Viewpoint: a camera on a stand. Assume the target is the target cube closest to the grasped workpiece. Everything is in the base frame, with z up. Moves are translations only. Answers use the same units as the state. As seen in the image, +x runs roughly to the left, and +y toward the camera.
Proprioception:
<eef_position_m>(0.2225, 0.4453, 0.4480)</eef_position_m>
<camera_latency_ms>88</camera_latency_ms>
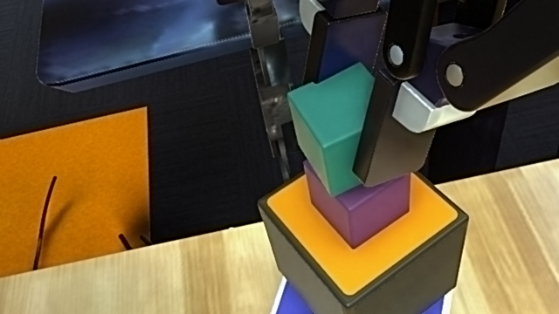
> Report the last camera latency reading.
88 ms
